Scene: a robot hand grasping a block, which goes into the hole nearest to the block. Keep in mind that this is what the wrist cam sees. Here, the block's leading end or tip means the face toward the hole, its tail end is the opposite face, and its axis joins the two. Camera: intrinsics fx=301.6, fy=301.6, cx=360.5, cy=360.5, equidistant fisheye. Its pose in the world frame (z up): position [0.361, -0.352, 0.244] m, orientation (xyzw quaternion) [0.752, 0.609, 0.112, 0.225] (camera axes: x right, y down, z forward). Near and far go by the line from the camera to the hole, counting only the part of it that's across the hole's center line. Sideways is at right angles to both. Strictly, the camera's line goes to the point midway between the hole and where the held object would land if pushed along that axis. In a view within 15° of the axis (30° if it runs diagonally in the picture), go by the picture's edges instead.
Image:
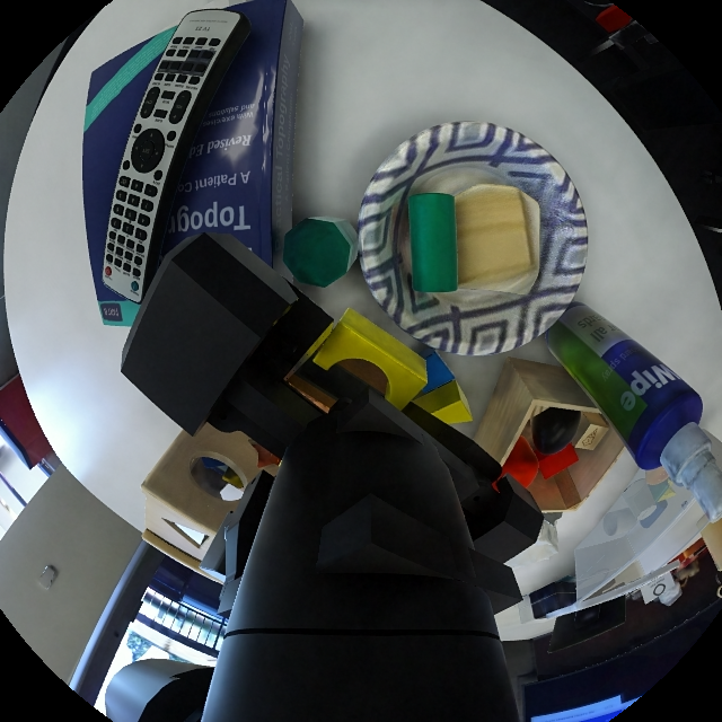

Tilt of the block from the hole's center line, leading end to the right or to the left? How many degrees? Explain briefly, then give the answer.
Leading end at (359, 377)
30 mm back along its center line: (387, 343)
If it were straight, that would be at (388, 343)
The difference has a component of 1.2 px to the left
At about 1.72 px/mm, that's 1.2 / 1.72 = 0.7 mm
Its tail end leans asin(0.7 / 30) = 1° that way, so its leading end points to the right
So: Right, 1°
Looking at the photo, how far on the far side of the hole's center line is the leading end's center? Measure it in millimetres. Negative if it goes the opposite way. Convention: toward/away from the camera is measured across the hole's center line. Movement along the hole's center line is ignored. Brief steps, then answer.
Leading end at (359, 377), hole at (346, 387)
Gap along the axis ≈ 10.0 mm
Pushed straight in, it lands at (350, 388)
Its miss has a component of 1.5 px further from the camera
Scale that way ≈ 0.82 px/mm
Offset = 1.5 / 0.82 = 1.8 mm
So: 1.8
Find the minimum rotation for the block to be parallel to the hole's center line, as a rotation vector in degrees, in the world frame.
[0, 0, -1]
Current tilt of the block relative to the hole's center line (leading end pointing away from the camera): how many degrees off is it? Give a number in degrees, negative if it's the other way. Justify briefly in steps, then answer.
If it were straight, the block would be seen about 61° from end-on
It's seen about 60° from end-on
Its tail end leans 61 - 60 = 1° nearer to the camera, so its leading end points further from the camera
So: 1
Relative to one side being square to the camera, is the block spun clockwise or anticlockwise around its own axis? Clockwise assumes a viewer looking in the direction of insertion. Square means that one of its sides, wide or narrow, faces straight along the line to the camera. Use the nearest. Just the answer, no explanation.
Anticlockwise
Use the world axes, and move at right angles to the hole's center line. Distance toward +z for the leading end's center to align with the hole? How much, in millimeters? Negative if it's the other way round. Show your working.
Move to the right ≈ -2.1 mm, along [0.73, 0.64, 0.25]
Move further from the camera ≈ -1.8 mm, along [0.19, 0.17, -0.97]
z: -2.1 × 0.25 + -1.8 × -0.97 = 1.2 mm
So: 1.2
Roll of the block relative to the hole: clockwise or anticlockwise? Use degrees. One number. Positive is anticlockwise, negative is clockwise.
-3
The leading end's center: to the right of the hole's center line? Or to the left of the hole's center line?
Right
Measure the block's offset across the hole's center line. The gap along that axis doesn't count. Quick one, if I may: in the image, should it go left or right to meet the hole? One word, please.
left
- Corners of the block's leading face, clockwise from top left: (324, 341), (398, 390), (396, 416), (311, 362)
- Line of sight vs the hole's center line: 58°
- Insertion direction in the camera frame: [-0.57, 0.69, 0.44]
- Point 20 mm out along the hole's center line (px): (365, 365)
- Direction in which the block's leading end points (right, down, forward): [-0.55, 0.70, 0.45]
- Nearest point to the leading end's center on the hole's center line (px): (355, 376)
